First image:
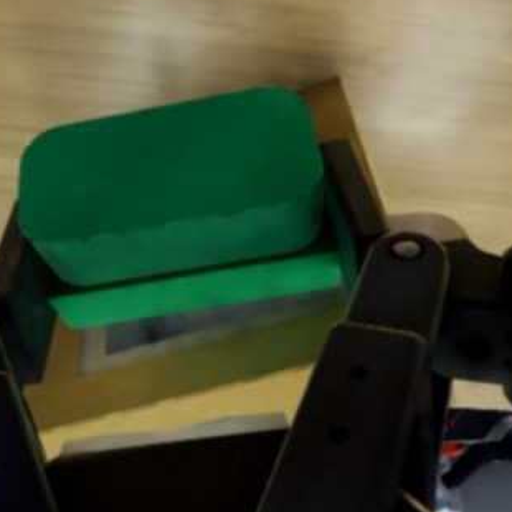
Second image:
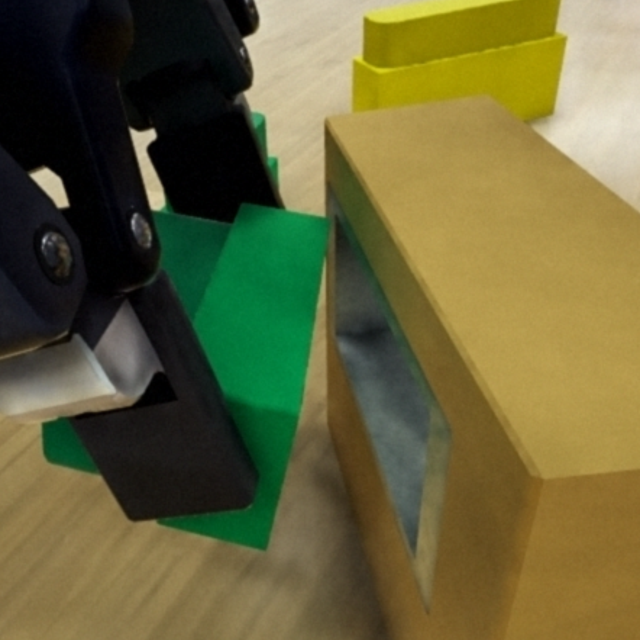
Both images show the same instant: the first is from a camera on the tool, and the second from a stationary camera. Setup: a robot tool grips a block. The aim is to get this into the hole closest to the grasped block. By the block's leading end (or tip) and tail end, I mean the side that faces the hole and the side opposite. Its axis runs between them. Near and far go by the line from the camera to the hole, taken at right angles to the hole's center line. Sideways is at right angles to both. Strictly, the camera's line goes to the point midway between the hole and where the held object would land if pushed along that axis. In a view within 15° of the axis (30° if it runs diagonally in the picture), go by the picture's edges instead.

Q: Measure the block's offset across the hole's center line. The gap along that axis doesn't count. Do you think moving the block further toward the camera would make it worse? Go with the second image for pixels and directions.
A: Yes
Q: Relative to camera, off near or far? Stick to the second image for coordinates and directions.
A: Near
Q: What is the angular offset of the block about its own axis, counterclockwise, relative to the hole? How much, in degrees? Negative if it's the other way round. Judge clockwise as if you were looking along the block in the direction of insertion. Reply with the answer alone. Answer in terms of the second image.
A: 0.3
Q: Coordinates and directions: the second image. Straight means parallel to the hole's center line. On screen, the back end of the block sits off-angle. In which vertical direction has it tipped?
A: Up
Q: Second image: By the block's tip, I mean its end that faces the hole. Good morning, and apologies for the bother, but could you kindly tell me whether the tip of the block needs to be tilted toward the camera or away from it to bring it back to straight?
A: Away
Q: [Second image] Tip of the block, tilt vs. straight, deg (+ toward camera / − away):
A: 4.5°
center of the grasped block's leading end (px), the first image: (194, 247)
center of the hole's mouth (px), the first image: (216, 267)
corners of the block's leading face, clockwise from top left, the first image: (69, 213), (310, 170), (340, 286), (69, 330)
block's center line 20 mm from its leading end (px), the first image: (180, 208)
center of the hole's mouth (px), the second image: (370, 364)
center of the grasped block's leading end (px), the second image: (302, 365)
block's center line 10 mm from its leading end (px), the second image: (249, 354)
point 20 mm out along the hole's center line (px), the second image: (263, 376)
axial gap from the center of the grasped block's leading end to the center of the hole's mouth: 13 mm
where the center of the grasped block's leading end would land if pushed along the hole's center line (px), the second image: (370, 357)
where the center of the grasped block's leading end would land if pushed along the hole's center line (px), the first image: (215, 274)
